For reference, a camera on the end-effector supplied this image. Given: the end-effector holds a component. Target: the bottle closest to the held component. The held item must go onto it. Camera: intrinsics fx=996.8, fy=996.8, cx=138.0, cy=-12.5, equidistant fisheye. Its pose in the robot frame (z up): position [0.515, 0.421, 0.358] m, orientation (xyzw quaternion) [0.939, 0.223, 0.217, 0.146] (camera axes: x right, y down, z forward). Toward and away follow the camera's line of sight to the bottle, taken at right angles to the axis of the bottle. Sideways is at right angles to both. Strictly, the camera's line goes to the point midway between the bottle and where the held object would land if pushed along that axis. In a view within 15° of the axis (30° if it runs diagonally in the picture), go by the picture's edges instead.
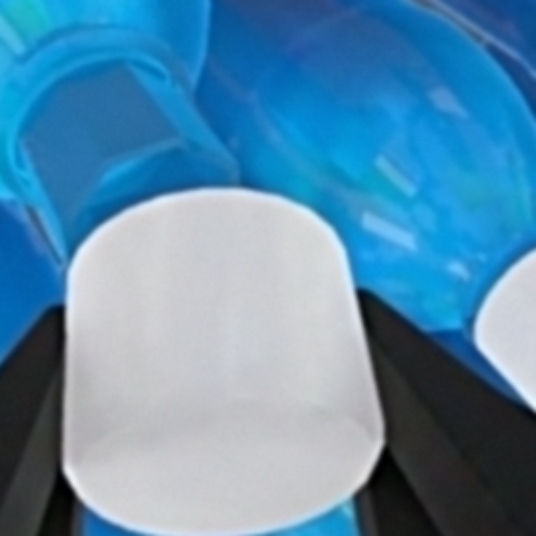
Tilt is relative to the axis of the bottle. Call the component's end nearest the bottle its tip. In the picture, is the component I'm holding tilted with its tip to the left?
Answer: No
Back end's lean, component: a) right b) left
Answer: b
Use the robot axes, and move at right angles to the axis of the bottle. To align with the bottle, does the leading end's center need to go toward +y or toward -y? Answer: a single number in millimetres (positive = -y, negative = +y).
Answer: +2.9
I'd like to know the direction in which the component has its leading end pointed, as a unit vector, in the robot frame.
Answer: [0.18, 0.31, -0.93]
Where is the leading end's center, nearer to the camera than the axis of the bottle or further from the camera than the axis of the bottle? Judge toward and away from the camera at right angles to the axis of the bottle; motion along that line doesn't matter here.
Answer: nearer
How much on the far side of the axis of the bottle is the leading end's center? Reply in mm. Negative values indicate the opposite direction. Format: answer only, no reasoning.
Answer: -3.6
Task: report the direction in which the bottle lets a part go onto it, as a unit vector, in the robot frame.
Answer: [0.00, 0.00, -1.00]
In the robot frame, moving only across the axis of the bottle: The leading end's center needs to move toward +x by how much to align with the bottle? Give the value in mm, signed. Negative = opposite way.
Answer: +2.4
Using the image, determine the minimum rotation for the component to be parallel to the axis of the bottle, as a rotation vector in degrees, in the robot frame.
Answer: [-18, 10, 0]
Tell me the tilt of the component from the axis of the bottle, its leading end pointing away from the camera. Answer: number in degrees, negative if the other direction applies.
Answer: -1
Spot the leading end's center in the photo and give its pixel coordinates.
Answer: [208, 286]
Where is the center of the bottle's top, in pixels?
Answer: [155, 223]
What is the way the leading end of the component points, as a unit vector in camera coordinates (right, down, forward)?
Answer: [-0.03, -0.55, 0.83]
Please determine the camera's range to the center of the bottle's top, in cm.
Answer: 12.6 cm
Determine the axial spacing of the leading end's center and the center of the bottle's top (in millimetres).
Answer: 17.7
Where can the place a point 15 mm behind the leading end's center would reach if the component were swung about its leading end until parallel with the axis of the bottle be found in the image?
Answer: [267, 376]
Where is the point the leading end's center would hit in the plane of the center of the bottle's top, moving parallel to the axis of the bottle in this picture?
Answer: [151, 200]
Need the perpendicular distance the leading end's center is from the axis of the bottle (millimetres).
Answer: 3.8
